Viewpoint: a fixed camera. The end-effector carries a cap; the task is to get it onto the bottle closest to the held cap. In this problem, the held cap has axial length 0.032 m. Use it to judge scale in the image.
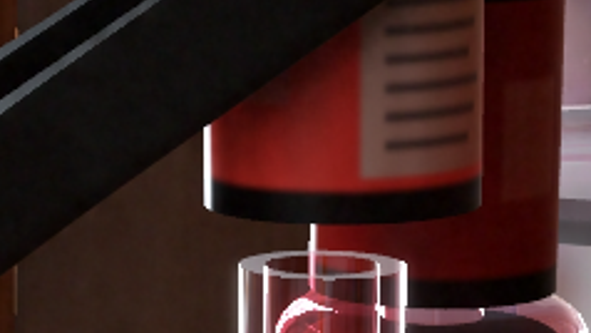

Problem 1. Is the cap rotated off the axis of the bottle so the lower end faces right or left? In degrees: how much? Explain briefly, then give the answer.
Lower end at x=343, y=203
10 mm back along its center line: x=343, y=76
If it were straight, that would be at x=345, y=76
The difference has a component of 2.2 px left
At about 12.85 px/mm, that's 2.2 / 12.85 = 0.2 mm
Its tail end leans asin(0.2 / 10) = 1° that way, so its lower end points right
So: Right, 1°
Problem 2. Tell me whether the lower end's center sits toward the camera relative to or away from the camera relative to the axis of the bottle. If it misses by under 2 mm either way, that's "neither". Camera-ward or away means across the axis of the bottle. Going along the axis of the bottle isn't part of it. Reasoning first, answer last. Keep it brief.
Lower end at x=343, y=203, bottle at x=322, y=264
Gap along the axis ≈ 4.3 mm
Pushed straight on, it lands at x=342, y=257
Its miss has a component of 7.5 px away from the camera
Scale that way ≈ 2.22 px/mm
Offset = 7.5 / 2.22 = 3.4 mm
So: Away
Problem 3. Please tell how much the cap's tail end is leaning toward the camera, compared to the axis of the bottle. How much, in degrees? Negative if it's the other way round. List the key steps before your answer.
If it were straight, the cap would be seen about 81° from end-on
It's seen about 81° from end-on
Its tail end leans 81 - 81 = 0°
So: 0
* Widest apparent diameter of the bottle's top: 169 px
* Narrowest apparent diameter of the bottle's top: 29 px
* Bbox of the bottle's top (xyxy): [238, 250, 407, 279]
